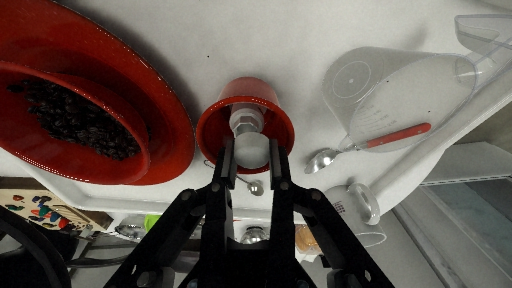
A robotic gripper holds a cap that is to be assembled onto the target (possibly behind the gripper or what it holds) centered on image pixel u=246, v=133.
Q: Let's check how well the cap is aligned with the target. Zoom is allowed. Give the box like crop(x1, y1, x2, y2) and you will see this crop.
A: crop(200, 90, 300, 190)
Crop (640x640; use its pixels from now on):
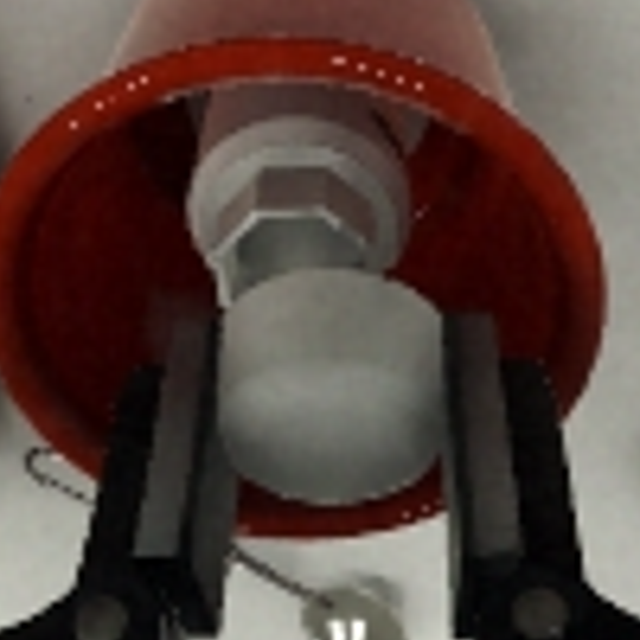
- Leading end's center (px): (333, 350)
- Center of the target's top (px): (297, 278)
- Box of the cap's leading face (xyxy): [216, 269, 450, 418]
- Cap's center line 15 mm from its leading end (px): (330, 442)
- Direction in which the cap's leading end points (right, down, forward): [0.01, -0.77, 0.64]
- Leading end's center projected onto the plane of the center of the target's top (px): (334, 270)
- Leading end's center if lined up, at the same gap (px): (292, 359)
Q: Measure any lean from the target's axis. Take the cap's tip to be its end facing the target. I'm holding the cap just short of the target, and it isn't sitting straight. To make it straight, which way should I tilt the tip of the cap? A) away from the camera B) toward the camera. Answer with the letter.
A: A
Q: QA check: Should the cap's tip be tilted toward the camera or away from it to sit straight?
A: The tip should be tilted 11° away from the camera.
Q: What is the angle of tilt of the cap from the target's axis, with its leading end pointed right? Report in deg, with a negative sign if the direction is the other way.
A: 0
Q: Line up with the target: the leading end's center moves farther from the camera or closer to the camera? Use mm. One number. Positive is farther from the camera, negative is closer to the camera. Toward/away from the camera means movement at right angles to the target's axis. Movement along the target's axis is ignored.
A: 1.9
